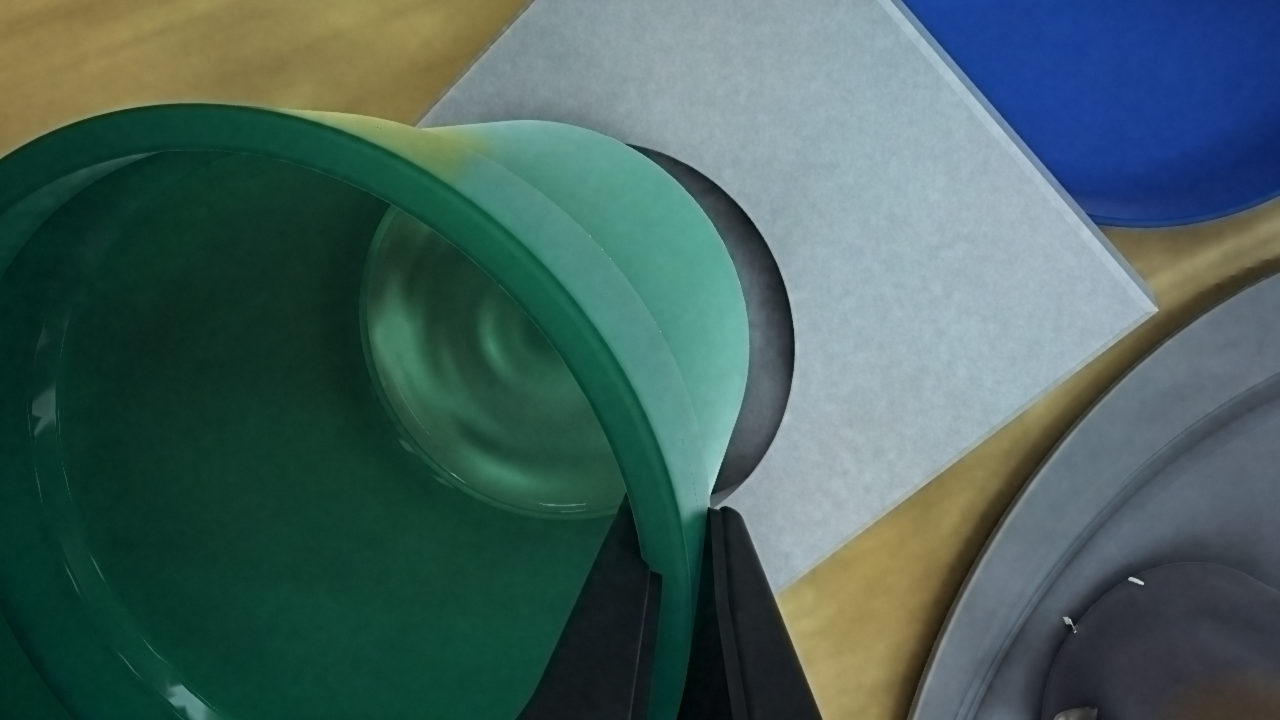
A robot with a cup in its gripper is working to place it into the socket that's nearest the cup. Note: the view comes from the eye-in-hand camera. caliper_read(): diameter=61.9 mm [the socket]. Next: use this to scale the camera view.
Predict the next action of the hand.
Swing the cup's tail end 8° toward the top of the picture, pivoting on its leading end. Move the cup 4 mm toward the bottom of the picture and 2 mm further from the camera. Then guide it straight in.
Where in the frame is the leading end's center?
[547, 329]
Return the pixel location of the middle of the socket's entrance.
[599, 343]
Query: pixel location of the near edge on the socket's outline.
[784, 282]
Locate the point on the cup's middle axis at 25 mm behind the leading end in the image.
[482, 380]
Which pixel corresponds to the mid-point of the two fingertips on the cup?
[670, 517]
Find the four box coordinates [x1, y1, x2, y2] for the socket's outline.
[422, 142, 793, 536]
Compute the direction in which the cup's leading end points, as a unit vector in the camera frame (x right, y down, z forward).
[0.26, -0.27, 0.93]
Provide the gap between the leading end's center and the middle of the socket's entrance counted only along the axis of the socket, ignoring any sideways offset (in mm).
21 mm
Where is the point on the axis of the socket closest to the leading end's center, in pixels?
[544, 363]
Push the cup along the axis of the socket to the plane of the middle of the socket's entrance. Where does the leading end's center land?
[602, 313]
